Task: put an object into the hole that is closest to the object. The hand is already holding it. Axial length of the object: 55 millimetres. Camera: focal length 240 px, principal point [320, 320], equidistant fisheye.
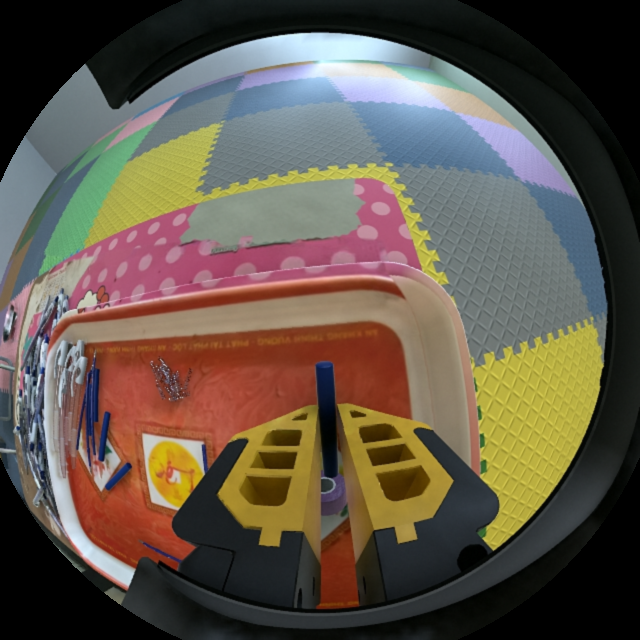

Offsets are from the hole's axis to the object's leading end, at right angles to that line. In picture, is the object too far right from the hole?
Yes
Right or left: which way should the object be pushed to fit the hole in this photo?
It should be pushed to the left.
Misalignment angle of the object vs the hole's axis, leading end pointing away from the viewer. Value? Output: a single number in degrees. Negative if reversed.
-2.7
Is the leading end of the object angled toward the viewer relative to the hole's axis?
Yes
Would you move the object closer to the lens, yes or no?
No
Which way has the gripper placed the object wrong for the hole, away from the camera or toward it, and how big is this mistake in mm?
Toward the camera, 10 mm.
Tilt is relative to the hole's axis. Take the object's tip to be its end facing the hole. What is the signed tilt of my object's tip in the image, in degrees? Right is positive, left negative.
-1.7°
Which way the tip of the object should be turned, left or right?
It should be turned to the right.
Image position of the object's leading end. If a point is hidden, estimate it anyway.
[331, 473]
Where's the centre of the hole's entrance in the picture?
[324, 485]
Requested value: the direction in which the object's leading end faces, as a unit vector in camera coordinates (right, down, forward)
[0.06, 0.98, 0.17]
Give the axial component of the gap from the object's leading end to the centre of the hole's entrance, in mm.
21
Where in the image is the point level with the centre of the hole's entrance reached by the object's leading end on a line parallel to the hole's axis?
[333, 498]
